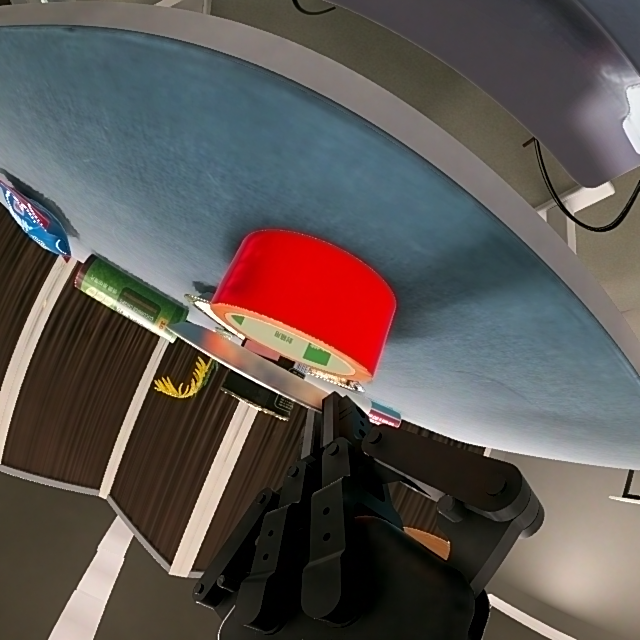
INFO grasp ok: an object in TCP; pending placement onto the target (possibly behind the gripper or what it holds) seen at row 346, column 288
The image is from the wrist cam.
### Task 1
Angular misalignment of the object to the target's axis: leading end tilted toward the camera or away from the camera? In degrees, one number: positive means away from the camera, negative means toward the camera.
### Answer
-3

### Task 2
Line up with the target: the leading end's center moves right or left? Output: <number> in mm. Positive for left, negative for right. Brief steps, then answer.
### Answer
Leading end at (271, 364), target at (288, 346)
Gap along the axis ≈ 10.9 mm
Pushed straight on, it lands at (278, 349)
Its miss has a component of 8.3 px left
Scale that way ≈ 1.62 px/mm
Offset = 8.3 / 1.62 = 5.1 mm
So: -5.1

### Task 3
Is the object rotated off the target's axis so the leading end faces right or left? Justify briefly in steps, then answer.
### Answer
Leading end at (271, 364)
10 mm back along its center line: (264, 378)
If it were straight, that would be at (265, 378)
The difference has a component of 1.0 px left
At about 1.54 px/mm, that's 1.0 / 1.54 = 0.6 mm
Its tail end leans asin(0.6 / 10) = 3° that way, so its leading end points right
So: right

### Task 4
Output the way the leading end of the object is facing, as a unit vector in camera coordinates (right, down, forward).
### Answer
[0.45, -0.86, 0.22]

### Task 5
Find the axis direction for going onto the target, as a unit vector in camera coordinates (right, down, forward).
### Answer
[0.38, -0.88, 0.27]

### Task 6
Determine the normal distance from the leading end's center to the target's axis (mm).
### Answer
28.4 mm
